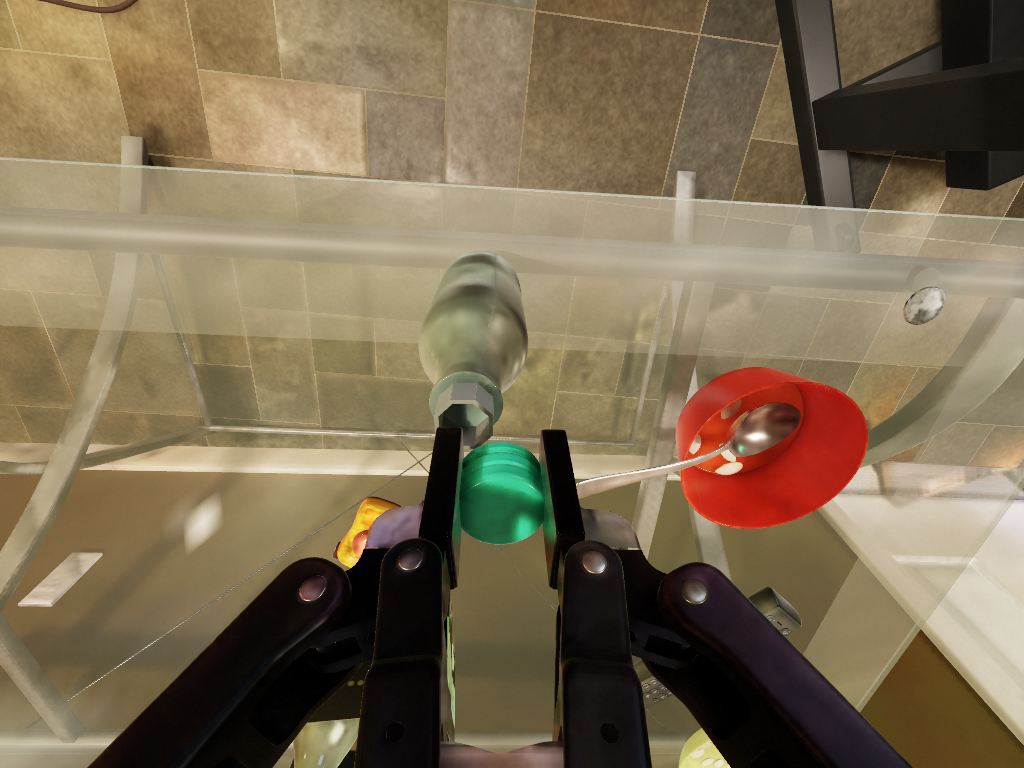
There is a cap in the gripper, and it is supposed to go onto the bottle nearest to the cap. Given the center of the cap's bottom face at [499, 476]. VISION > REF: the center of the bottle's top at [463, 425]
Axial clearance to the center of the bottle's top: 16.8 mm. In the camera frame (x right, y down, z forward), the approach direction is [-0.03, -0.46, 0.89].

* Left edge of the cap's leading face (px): [456, 474]
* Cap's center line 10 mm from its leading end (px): [500, 499]
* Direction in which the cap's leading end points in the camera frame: [-0.05, -0.47, 0.88]
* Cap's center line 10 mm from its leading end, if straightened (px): [499, 499]
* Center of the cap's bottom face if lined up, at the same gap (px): [459, 456]
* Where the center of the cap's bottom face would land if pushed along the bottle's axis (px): [499, 443]
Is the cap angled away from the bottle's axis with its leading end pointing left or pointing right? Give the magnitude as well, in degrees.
1° left
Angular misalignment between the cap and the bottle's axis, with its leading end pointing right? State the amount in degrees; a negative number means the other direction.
-1
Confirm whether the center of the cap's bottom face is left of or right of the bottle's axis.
Right
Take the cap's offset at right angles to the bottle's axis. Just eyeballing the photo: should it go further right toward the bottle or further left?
It should go further left.
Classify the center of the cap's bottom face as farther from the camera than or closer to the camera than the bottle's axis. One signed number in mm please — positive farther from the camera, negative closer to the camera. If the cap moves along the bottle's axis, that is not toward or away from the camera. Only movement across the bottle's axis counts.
6.3
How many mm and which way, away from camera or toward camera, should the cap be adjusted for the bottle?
6.3 mm toward the camera.
